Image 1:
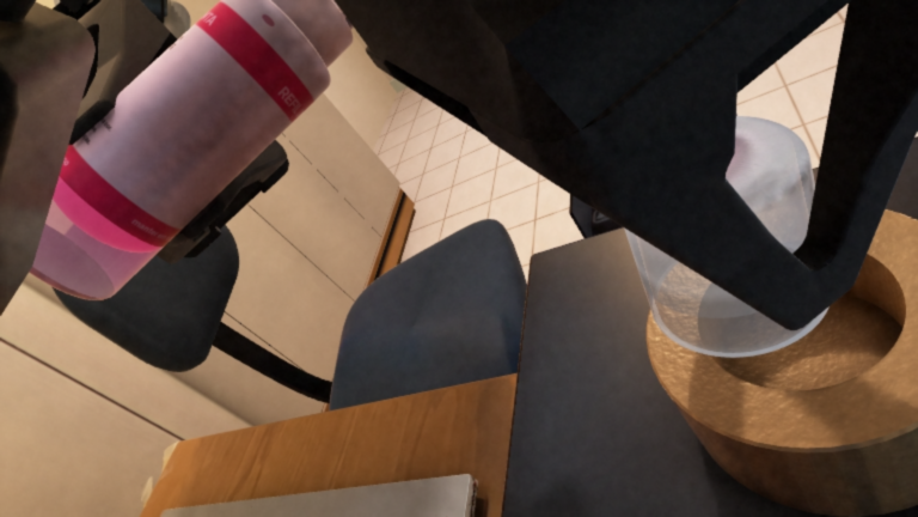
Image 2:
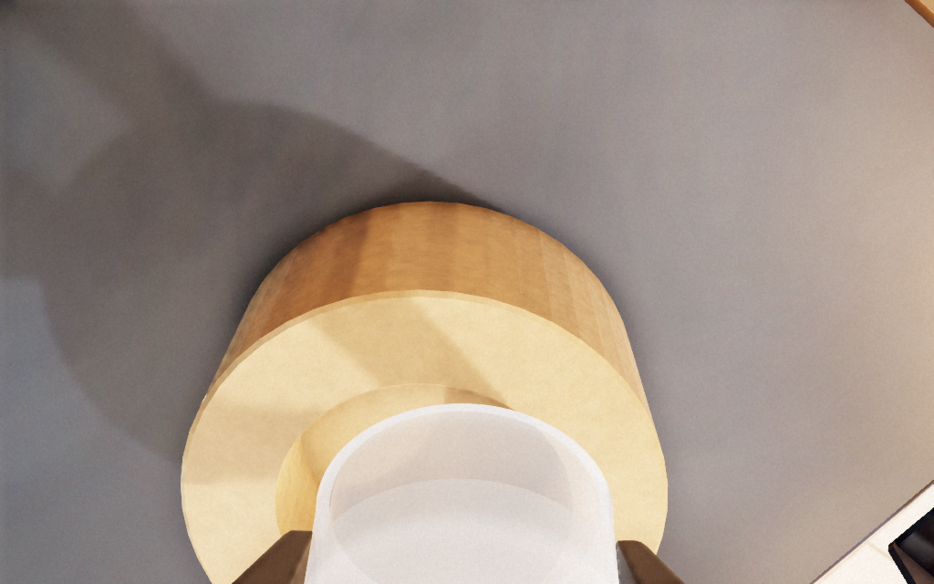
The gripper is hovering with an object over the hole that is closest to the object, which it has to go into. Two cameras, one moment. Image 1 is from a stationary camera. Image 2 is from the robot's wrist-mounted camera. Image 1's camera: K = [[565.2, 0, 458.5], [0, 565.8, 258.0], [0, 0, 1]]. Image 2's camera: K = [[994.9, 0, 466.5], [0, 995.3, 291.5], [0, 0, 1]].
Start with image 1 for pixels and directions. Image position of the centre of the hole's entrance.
(791, 309)
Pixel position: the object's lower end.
(734, 292)
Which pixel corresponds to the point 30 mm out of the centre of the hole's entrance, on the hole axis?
(756, 217)
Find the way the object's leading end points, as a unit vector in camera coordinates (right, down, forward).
[0.44, 0.70, 0.56]
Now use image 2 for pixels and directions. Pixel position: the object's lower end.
(464, 516)
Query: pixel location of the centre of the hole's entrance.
(424, 512)
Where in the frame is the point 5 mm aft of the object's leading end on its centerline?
(463, 547)
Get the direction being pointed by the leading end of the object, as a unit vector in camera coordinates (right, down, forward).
[0.02, -0.54, 0.84]
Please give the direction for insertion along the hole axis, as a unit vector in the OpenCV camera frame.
[0.01, -0.42, 0.91]
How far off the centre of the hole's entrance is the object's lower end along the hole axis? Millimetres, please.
10.0 mm
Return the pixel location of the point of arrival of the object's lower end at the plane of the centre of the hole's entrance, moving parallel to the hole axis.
(465, 468)
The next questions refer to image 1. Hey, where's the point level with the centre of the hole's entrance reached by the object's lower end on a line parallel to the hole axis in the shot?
(747, 318)
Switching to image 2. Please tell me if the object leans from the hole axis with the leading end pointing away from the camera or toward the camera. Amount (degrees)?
toward, 7.6°
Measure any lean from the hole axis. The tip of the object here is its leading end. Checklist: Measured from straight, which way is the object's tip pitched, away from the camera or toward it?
The tip is pitched 7.6° toward the camera.
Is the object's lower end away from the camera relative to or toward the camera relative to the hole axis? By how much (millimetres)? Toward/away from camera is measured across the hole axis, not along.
toward, 7.4 mm
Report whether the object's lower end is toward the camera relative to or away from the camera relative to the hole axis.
toward
